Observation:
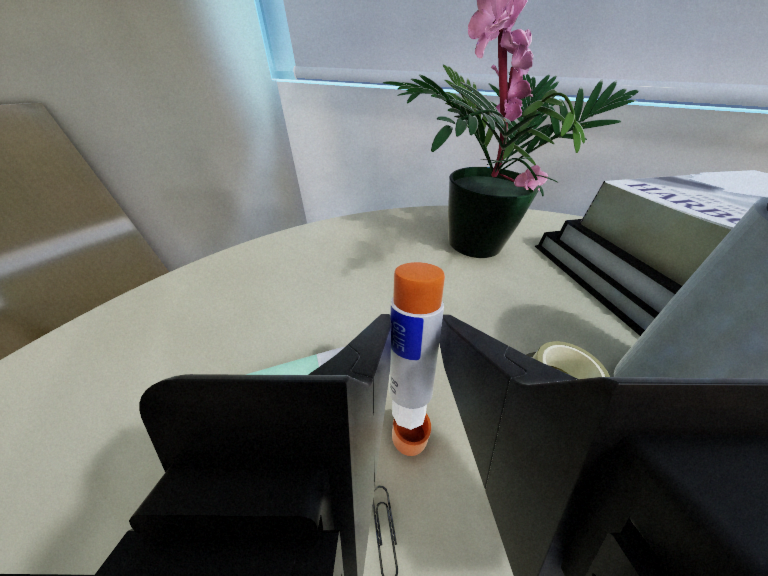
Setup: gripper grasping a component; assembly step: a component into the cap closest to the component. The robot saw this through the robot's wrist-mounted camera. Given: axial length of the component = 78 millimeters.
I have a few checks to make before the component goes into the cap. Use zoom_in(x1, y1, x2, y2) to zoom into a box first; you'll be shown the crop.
zoom_in(310, 280, 520, 490)
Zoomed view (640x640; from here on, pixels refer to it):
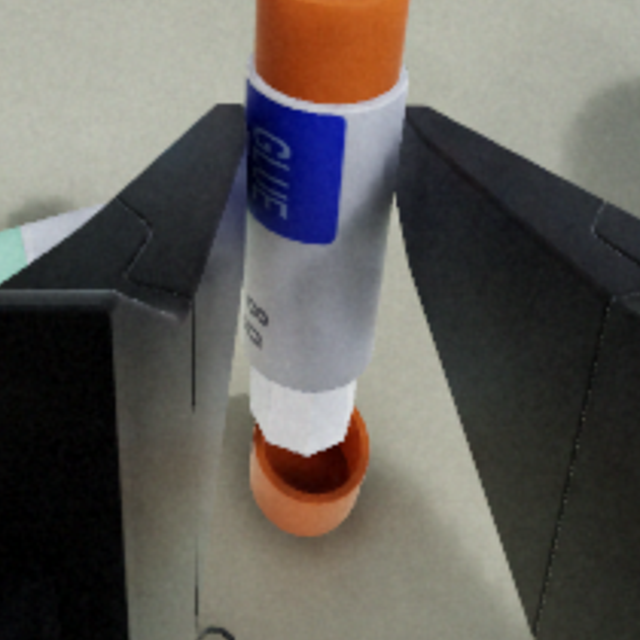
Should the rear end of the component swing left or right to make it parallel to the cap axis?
right
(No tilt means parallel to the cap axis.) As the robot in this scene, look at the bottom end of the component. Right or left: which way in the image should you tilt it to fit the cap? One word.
left
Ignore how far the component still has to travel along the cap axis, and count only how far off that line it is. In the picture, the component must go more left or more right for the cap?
More right
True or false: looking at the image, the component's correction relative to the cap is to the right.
True
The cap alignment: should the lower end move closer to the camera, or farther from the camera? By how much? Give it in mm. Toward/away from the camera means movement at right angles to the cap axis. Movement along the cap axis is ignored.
3.7 mm farther
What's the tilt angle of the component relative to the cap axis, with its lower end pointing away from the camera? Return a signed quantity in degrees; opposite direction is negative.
-14
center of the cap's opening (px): (311, 439)
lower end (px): (301, 407)
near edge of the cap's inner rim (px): (300, 492)
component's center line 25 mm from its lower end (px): (309, 296)
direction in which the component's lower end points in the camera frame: [0.00, 0.89, 0.46]
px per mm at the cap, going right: 5.6
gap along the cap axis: 20.5 mm
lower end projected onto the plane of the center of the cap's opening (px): (292, 455)
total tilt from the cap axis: 14°
